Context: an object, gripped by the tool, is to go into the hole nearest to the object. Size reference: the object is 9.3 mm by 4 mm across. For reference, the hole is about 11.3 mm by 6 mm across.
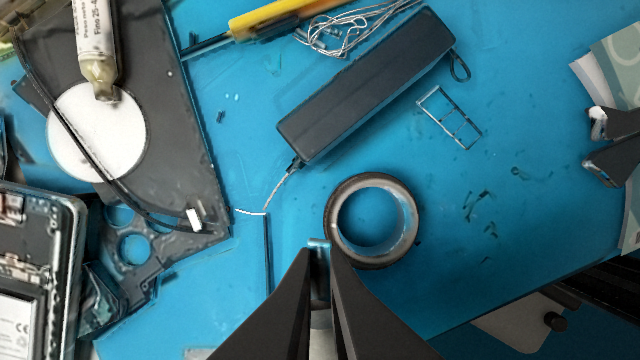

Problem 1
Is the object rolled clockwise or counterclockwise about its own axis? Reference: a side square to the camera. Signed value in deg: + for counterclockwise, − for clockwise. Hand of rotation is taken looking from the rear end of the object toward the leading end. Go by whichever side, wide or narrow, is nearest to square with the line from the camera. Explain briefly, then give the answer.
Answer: Across its leading end, its midline runs from [309, 295] to [331, 299]
Square to the camera, that would run from [309, 298] to [332, 297]
So it's rolled about 16° clockwise
So: -16
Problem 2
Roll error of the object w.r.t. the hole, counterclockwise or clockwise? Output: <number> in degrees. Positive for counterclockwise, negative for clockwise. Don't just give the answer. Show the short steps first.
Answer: Across its leading end, its midline runs from [309, 295] to [331, 299]
Matched to the hole, that would run from [309, 298] to [332, 297]
So it's rolled about 17° clockwise
So: -17
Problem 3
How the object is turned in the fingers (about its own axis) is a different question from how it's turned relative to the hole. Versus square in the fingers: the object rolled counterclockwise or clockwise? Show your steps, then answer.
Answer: Across its leading end, its midline runs from [309, 295] to [331, 299]
Square in the fingers, that would run from [309, 298] to [332, 297]
So it's rolled about 15° clockwise
So: Clockwise
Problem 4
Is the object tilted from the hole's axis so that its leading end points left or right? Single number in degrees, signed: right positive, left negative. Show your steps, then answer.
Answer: Leading end at [320, 297]
20 mm back along its center line: [319, 260]
If it were straight, that would be at [314, 258]
The difference has a component of 4.6 px right
At about 2.62 px/mm, that's 4.6 / 2.62 = 1.8 mm
Its rear end leans asin(1.8 / 20) = 5° that way, so its leading end points left
So: -5
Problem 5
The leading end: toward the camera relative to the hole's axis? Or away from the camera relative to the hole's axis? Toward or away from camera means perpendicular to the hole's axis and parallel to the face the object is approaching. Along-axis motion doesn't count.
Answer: Toward
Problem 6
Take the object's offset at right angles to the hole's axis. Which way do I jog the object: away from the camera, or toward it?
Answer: away
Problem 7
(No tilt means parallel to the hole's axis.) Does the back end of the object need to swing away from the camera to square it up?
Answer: Yes
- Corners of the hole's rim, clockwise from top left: [309, 300], [335, 296], [336, 307], [309, 311]
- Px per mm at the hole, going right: 2.4
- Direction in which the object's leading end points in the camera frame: [0.02, 0.90, 0.45]
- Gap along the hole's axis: 5.5 mm
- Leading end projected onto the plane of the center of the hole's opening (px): [322, 307]
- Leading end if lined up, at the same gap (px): [321, 294]
